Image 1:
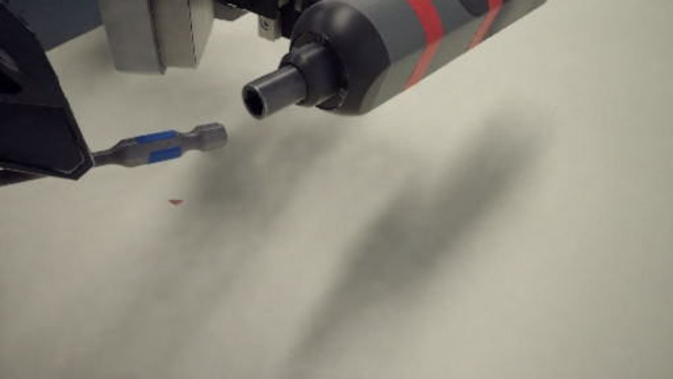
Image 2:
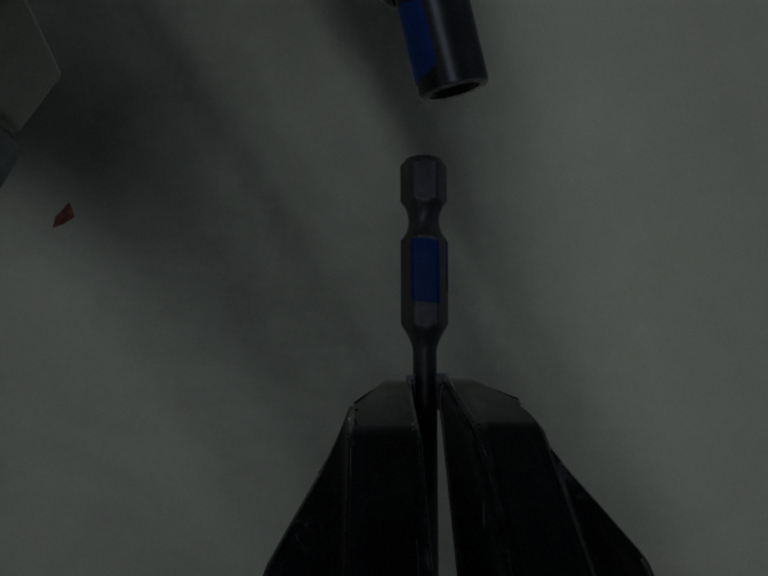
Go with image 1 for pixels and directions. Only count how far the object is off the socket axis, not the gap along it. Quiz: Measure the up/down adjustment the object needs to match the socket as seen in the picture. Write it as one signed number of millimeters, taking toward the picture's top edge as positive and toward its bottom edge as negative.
+3.9 mm
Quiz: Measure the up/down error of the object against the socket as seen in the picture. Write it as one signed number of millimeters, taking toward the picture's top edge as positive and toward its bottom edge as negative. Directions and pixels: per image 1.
-3.9 mm
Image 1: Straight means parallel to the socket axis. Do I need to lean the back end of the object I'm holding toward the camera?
Yes.
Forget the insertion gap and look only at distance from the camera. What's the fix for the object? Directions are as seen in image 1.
Move it toward the camera.
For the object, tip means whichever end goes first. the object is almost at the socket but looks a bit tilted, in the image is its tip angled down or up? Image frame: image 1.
its tip is angled down.
